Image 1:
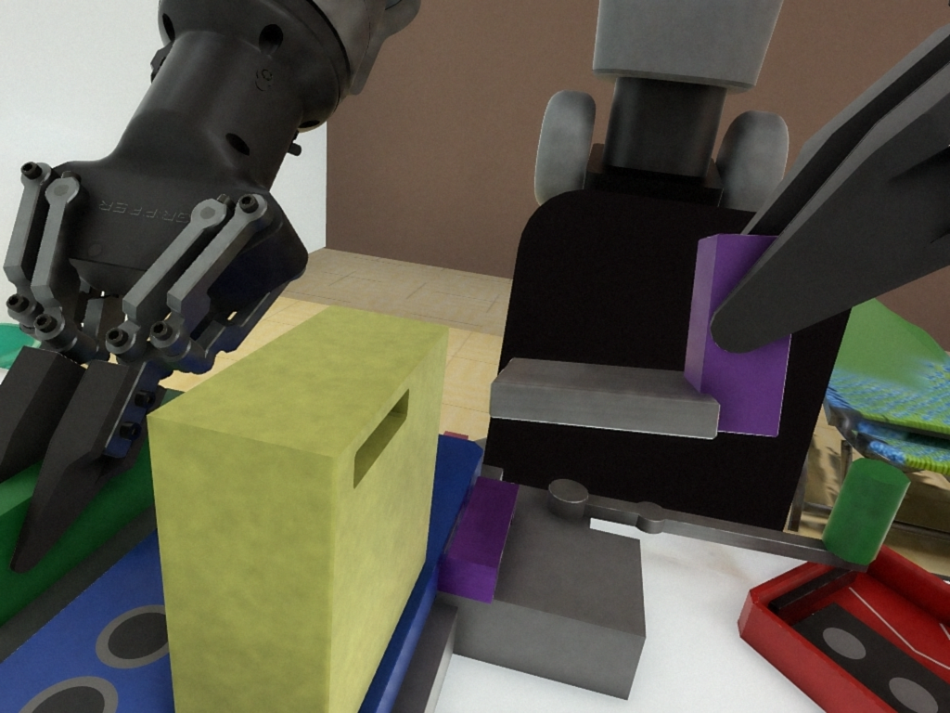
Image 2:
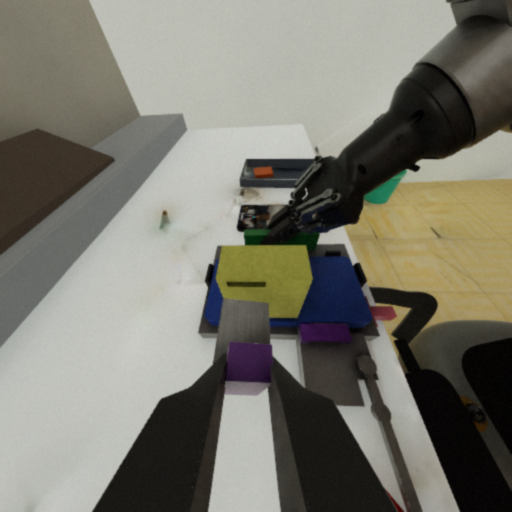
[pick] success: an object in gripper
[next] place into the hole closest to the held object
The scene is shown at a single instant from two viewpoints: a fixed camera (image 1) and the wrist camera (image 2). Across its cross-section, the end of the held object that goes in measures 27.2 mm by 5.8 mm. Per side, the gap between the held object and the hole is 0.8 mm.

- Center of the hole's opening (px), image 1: (384,433)
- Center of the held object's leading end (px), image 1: (500,383)
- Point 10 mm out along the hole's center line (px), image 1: (435,444)
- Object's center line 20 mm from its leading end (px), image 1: (616,394)
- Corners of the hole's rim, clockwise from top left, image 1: (409,386), (407,417), (352,491), (354,453)
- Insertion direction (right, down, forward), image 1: [-0.97, -0.18, 0.16]
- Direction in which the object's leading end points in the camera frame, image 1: [-0.98, -0.08, 0.17]
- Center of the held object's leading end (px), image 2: (245,302)
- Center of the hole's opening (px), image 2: (246,284)
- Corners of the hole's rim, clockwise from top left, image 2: (226,281), (265,282), (265,287), (227,286)
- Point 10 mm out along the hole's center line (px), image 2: (245,297)
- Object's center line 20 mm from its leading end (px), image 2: (243,336)
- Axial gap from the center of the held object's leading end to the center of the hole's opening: 20 mm
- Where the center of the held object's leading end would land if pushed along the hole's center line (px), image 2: (247,274)
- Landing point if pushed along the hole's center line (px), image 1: (392,362)
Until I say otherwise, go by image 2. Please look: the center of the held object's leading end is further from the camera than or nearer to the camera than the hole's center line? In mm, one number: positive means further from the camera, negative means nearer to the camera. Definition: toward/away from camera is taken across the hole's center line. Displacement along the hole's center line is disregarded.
-14
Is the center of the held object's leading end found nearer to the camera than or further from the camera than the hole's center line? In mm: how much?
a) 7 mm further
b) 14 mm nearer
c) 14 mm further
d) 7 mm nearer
b
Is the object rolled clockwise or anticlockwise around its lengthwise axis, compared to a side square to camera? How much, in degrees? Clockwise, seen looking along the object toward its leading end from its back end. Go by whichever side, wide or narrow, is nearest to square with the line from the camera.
6 deg clockwise
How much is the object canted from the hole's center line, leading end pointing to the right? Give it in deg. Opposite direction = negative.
-1
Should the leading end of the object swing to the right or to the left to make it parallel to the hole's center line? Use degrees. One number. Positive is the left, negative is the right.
-1
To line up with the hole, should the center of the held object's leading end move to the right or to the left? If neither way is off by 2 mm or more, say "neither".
neither
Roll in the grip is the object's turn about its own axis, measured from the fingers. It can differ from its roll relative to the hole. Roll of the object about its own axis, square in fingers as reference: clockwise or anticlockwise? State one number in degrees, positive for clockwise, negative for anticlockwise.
7
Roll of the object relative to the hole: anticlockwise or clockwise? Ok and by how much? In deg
12 deg clockwise
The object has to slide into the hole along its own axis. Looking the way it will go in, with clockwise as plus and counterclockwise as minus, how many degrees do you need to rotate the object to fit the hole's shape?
-12°
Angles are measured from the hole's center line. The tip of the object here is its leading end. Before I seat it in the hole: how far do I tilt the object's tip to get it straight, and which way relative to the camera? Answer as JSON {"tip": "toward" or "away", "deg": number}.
{"tip": "toward", "deg": 6}
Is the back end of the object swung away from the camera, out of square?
No
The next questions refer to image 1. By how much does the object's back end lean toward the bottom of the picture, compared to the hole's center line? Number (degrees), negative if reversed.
-6
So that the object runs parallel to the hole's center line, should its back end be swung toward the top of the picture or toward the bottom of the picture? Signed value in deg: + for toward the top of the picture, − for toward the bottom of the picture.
-6
